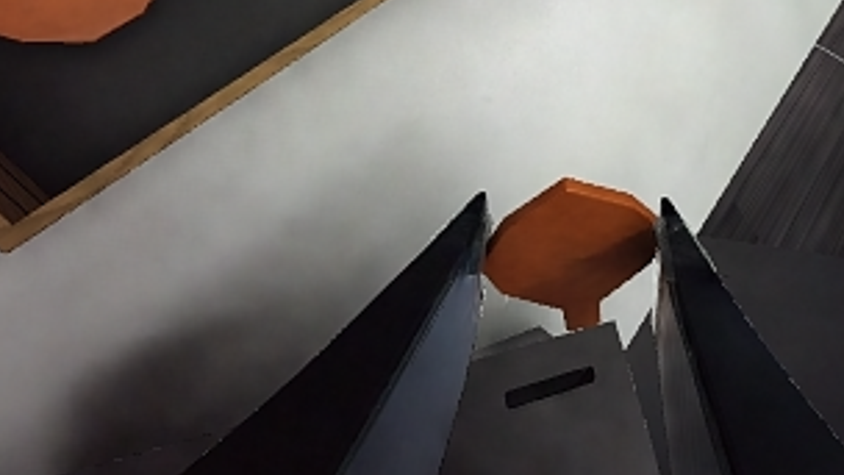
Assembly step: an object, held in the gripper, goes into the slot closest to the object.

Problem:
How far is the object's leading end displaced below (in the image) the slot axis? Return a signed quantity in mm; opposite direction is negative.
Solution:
-6.0
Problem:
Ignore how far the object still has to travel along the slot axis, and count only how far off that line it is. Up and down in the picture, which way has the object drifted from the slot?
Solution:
Up
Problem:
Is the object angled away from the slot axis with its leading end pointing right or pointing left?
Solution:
Right
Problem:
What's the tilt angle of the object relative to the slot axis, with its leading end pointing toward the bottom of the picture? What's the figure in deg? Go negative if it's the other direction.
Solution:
1
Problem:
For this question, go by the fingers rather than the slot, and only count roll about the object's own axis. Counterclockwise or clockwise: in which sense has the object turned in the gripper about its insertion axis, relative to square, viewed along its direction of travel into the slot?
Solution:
Counterclockwise
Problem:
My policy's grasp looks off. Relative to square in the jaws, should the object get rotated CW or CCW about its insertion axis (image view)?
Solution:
CW
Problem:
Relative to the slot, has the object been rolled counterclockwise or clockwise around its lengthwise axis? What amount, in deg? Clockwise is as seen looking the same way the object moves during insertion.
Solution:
7° clockwise
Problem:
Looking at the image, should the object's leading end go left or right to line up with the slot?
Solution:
Left
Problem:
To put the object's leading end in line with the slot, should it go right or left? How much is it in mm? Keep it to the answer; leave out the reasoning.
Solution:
1.6 mm left
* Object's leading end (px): [583, 321]
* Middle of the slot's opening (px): [551, 386]
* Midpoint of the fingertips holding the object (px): [575, 216]
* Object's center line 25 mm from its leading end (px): [576, 274]
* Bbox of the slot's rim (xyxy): [504, 364, 596, 410]
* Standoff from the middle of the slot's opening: 29.1 mm
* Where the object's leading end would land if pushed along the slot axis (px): [559, 359]
